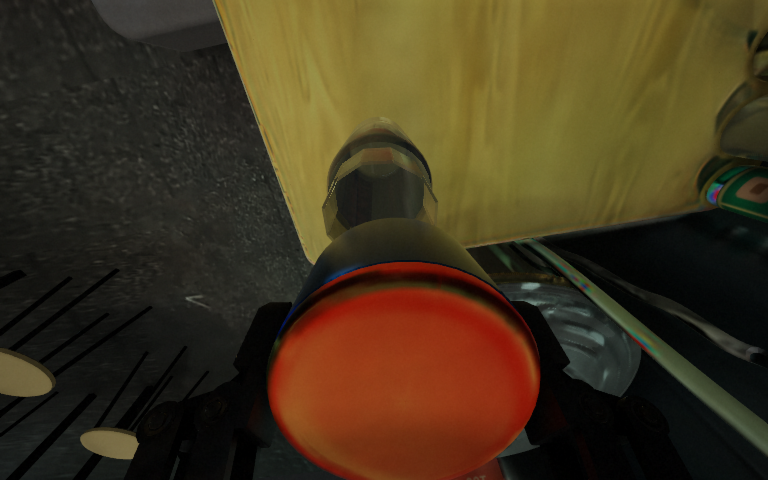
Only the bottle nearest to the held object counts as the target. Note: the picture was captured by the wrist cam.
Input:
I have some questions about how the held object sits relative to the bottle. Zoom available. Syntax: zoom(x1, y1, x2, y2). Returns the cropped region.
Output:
zoom(210, 90, 600, 480)
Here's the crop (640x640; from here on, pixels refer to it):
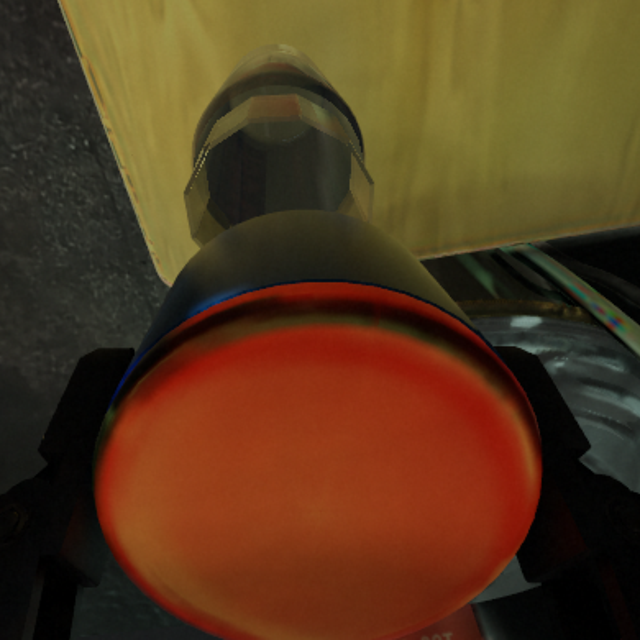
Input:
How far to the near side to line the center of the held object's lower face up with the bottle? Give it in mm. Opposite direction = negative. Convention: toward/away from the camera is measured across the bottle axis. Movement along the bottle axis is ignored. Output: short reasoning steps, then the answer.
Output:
Leading end at (301, 344), bottle at (279, 211)
Gap along the axis ≈ 40.7 mm
Pushed straight on, it lands at (293, 252)
Its miss has a component of 41.8 px to the far side
Scale that way ≈ 2.9 px/mm
Offset = 41.8 / 2.9 = 14.4 mm
Answer: 14.4
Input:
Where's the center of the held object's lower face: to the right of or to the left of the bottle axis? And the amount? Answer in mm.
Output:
Right, 3.5 mm
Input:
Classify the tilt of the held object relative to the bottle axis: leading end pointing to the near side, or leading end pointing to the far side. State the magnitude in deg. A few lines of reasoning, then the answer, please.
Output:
If it were straight, the held object would be seen about 44° from end-on
It's seen about 31° from end-on
Its back end leans 44 - 31 = 13° to the near side, so its leading end points to the far side
Answer: Far side, 13°
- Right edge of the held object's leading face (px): (440, 335)
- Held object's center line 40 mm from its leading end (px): (319, 503)
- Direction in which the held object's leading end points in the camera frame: [-0.02, -0.30, 0.95]
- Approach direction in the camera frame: [-0.03, -0.50, 0.87]
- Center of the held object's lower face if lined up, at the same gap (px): (282, 293)
